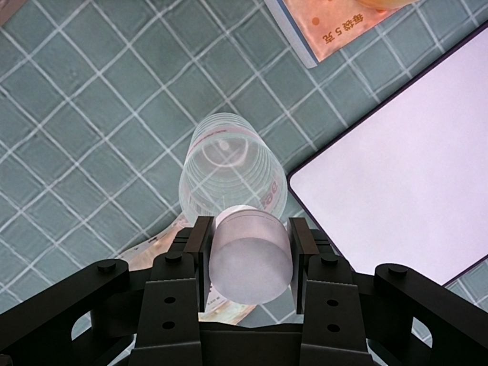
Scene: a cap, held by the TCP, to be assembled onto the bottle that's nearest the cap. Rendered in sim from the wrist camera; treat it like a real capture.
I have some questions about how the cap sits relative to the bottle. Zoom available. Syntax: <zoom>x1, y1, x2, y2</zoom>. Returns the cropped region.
<zoom>190, 170, 340, 320</zoom>
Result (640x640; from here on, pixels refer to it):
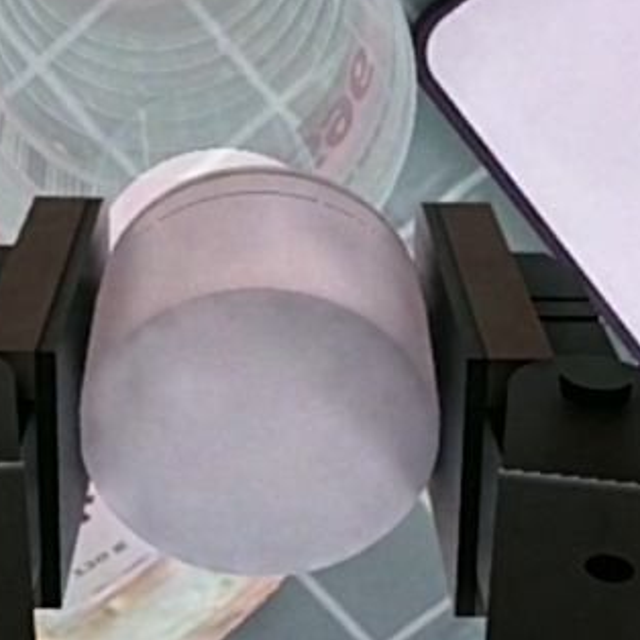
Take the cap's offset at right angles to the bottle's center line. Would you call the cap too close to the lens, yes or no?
Yes
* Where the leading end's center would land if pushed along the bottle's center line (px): (247, 251)
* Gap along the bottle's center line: 13 mm
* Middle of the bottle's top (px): (218, 267)
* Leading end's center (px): (260, 305)
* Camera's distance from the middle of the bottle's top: 17.1 cm
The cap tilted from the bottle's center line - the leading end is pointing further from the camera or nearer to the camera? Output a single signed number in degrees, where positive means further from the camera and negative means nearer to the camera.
-7
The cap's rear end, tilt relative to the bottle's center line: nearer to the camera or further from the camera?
Further
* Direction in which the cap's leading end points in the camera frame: [0.02, -0.41, 0.91]
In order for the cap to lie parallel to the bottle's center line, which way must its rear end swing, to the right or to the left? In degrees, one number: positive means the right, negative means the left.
7
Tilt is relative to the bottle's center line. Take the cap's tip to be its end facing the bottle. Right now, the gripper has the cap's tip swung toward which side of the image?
Right
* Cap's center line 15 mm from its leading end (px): (259, 399)
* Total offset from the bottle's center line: 3 mm
